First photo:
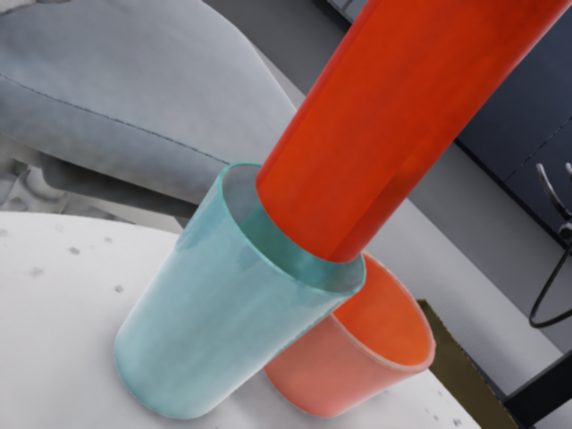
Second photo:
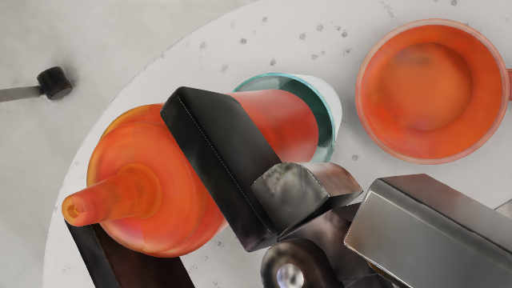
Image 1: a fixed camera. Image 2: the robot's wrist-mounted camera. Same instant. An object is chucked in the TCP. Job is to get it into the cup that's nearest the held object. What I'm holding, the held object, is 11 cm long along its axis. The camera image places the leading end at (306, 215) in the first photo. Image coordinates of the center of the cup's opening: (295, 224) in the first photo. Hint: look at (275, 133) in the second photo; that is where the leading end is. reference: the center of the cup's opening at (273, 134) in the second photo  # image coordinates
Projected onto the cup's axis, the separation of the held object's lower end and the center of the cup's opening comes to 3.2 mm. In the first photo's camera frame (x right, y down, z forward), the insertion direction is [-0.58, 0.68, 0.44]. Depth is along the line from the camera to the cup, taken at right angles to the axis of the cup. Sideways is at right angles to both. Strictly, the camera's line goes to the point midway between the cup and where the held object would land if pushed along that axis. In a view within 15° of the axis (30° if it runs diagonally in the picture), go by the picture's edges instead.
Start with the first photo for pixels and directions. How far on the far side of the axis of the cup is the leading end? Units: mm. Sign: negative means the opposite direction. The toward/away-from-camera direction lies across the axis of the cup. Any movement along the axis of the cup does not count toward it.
1.7
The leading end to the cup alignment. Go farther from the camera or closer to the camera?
Closer
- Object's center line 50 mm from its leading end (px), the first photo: (440, 64)
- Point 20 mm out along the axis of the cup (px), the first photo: (343, 169)
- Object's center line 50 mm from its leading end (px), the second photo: (231, 163)
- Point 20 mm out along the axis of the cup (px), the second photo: (259, 144)
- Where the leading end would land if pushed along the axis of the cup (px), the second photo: (277, 132)
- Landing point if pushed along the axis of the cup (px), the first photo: (299, 223)
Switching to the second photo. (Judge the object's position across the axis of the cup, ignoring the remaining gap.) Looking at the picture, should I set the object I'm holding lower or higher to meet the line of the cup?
lower
